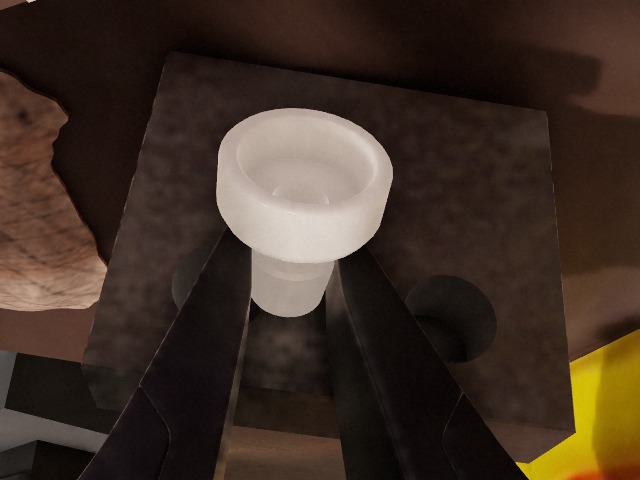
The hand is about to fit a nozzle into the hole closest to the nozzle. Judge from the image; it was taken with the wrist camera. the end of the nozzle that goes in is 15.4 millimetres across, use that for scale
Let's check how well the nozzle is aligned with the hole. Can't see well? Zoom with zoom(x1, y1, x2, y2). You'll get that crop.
zoom(130, 140, 460, 470)
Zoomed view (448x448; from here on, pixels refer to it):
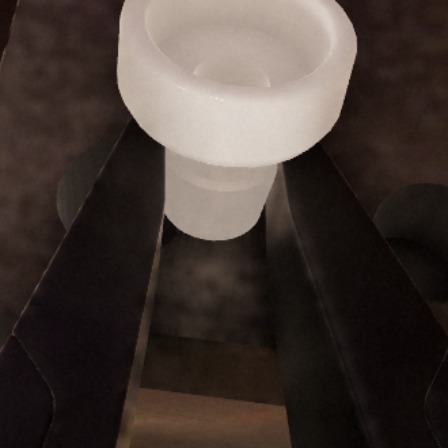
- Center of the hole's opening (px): (123, 196)
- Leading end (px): (211, 205)
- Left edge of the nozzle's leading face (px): (160, 200)
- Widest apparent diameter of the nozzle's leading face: 101 px
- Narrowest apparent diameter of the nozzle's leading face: 74 px
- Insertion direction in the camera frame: [-0.13, 0.51, 0.85]
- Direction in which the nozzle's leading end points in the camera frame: [-0.14, 0.72, 0.68]
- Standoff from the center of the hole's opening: 2.8 mm
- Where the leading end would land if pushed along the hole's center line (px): (209, 215)

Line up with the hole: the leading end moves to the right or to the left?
Left

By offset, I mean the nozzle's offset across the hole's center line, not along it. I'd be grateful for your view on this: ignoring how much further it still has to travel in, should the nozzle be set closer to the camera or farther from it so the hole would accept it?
farther

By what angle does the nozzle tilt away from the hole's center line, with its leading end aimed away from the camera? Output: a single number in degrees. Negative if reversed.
-16

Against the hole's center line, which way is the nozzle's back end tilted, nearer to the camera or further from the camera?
Further
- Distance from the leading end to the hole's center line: 10.9 mm
